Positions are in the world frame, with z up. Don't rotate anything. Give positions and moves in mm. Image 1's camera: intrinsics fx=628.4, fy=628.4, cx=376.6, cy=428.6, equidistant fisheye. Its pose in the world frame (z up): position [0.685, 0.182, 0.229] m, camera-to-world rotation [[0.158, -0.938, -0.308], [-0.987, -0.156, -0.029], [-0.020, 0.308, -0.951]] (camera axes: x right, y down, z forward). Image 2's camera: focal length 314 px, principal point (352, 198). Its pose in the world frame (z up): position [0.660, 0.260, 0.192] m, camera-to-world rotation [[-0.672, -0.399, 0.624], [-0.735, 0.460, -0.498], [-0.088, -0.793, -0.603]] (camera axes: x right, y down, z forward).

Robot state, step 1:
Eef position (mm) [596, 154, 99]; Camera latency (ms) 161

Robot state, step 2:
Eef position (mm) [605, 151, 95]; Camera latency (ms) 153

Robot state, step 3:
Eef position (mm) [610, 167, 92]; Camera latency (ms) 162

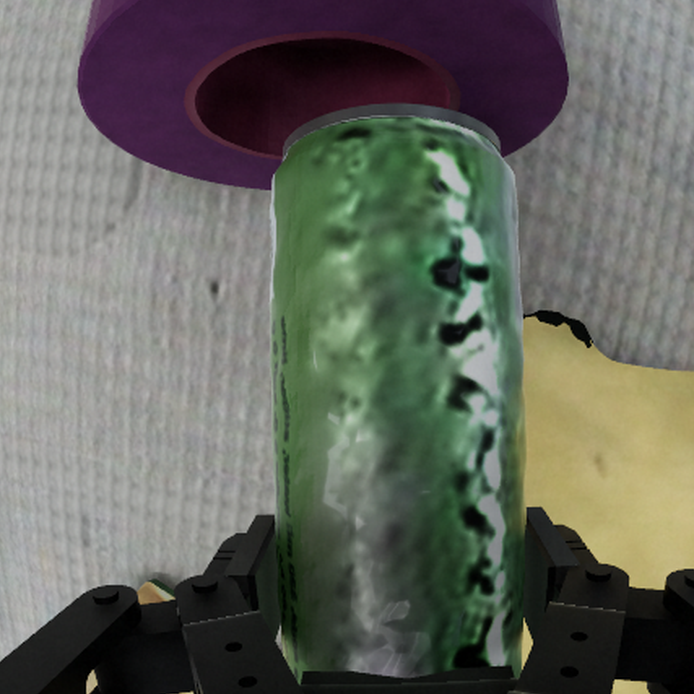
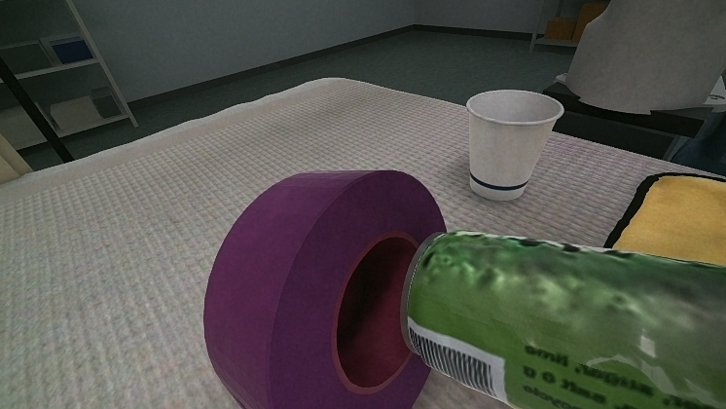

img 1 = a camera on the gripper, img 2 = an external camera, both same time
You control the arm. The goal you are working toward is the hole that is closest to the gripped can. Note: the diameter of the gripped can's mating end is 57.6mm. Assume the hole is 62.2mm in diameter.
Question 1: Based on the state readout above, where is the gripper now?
[610, 167, 92]
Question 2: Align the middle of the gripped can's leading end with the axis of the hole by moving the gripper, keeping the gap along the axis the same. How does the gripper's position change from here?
[-3, 16, 1]
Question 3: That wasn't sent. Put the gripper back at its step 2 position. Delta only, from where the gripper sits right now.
[-5, -16, 3]
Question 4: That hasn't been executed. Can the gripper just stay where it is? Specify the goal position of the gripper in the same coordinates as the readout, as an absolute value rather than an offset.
[610, 167, 92]
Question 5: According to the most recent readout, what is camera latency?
162 ms
